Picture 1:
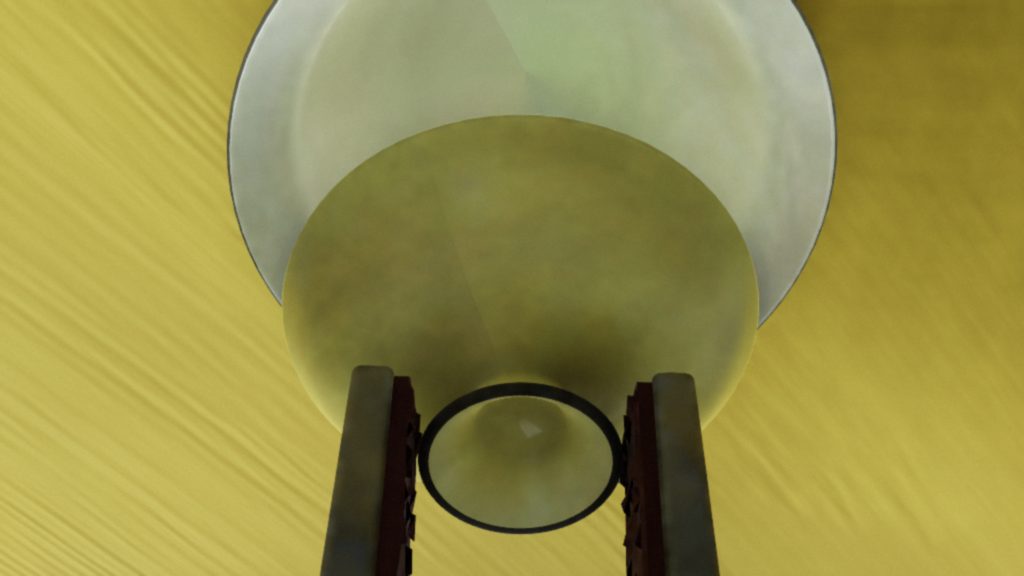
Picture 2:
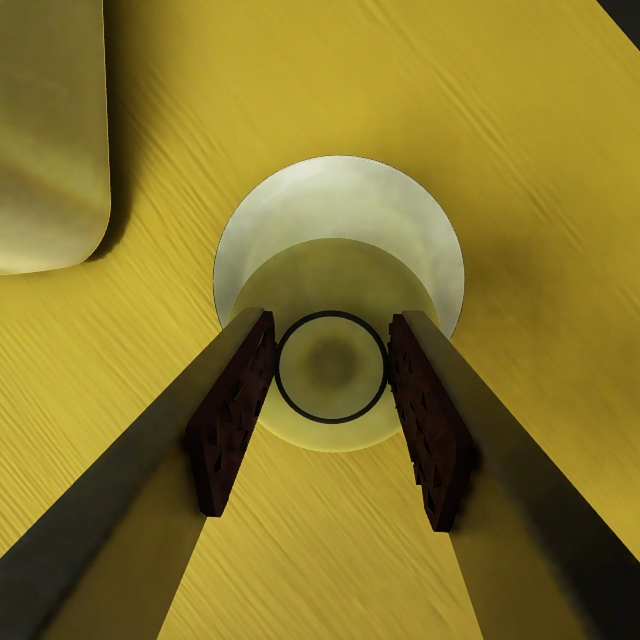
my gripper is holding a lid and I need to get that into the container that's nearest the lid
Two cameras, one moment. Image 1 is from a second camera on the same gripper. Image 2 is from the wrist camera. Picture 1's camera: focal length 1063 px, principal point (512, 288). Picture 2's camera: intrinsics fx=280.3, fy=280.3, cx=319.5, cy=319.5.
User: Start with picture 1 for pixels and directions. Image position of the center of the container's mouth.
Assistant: (532, 187)
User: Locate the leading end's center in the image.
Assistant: (520, 325)
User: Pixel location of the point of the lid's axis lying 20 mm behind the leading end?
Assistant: (520, 410)
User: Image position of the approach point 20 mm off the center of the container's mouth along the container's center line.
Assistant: (536, 254)
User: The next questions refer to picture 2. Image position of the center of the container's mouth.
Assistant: (336, 281)
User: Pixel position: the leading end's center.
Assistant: (331, 347)
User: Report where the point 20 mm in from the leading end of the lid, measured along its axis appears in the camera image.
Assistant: (331, 358)
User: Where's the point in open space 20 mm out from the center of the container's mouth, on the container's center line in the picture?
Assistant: (338, 272)
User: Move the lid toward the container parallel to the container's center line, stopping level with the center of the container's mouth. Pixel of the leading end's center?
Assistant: (331, 346)
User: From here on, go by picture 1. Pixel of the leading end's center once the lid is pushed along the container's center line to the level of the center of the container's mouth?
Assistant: (519, 317)
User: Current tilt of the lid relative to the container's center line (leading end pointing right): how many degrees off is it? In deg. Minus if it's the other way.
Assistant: +1
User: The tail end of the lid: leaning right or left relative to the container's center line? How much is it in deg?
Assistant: 1 deg left
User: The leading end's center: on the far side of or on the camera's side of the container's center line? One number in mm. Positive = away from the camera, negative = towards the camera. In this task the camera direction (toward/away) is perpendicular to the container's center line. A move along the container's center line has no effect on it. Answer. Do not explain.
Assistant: +23.2
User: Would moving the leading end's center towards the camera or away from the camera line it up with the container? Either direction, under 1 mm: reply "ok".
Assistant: Towards
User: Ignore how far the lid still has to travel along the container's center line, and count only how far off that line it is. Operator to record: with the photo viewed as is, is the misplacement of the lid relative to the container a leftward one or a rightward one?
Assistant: Leftward
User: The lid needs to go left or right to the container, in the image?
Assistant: Right
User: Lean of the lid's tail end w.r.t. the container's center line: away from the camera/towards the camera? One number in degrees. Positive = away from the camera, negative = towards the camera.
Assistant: +4
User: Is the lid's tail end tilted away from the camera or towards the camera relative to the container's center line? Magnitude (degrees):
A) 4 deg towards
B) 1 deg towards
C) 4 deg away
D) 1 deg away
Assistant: C
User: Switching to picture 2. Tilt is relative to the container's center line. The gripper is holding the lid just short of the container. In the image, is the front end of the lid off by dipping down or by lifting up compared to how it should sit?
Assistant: up
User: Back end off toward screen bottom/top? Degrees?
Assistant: Toward screen bottom, 4°
